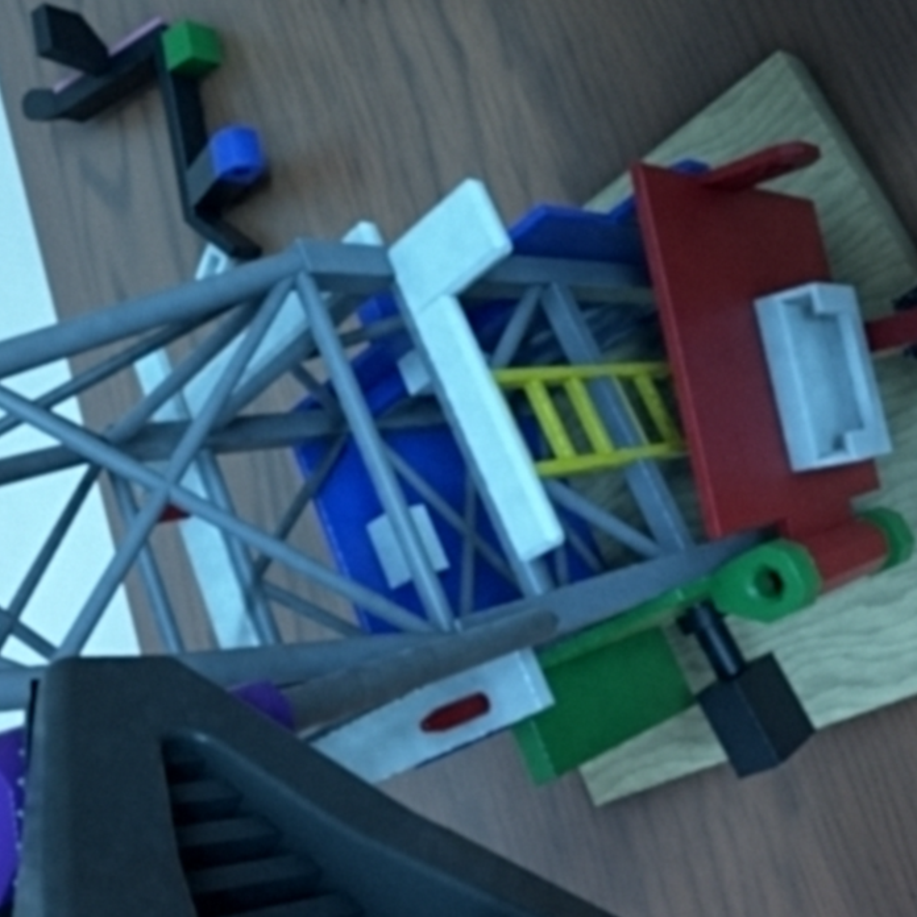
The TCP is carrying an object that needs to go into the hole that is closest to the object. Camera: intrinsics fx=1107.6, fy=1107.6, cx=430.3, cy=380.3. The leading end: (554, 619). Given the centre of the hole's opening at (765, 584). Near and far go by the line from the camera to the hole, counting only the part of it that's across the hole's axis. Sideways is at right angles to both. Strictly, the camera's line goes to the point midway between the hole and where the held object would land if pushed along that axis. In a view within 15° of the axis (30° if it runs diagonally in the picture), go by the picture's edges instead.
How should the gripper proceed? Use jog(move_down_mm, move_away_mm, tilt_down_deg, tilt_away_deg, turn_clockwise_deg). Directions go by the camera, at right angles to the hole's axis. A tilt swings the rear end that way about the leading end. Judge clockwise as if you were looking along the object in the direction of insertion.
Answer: jog(7.7, -9.2, -1, 9, 0)
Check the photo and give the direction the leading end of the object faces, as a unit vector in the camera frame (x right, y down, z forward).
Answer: [0.55, 0.02, 0.83]
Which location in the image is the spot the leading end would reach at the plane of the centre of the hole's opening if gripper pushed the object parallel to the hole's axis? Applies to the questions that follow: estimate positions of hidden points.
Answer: (717, 564)
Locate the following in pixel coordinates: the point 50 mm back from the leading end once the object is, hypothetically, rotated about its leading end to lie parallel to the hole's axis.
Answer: (364, 684)
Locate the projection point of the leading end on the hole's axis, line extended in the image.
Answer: (607, 646)
